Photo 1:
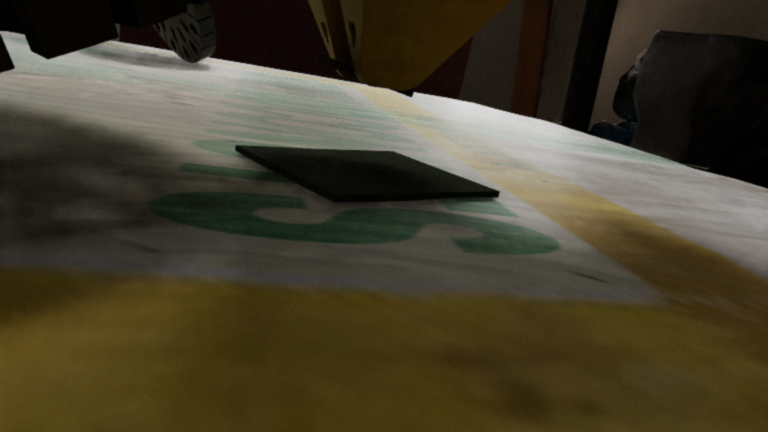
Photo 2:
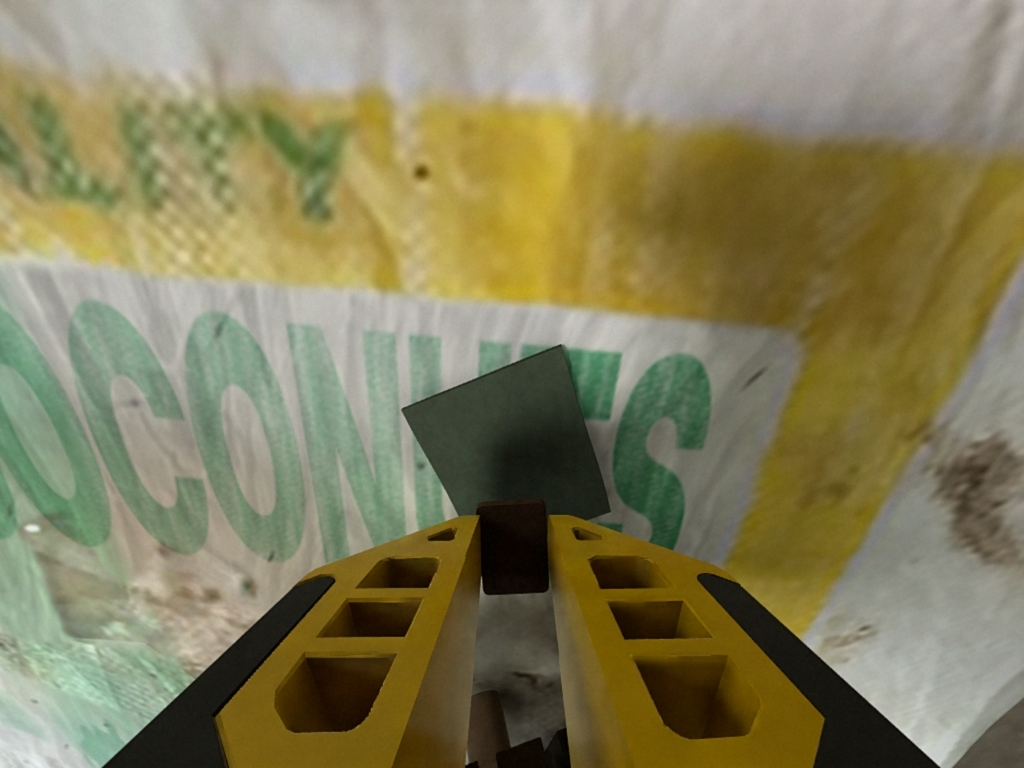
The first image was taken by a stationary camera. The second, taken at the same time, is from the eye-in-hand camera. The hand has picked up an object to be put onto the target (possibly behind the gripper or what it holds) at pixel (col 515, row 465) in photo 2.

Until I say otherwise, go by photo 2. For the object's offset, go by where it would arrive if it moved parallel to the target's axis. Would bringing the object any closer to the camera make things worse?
No

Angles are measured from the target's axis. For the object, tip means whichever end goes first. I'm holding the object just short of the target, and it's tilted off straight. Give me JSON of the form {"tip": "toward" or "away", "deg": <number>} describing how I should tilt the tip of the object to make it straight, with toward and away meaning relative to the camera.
{"tip": "toward", "deg": 10.4}

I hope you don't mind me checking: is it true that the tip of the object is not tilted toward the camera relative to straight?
Yes
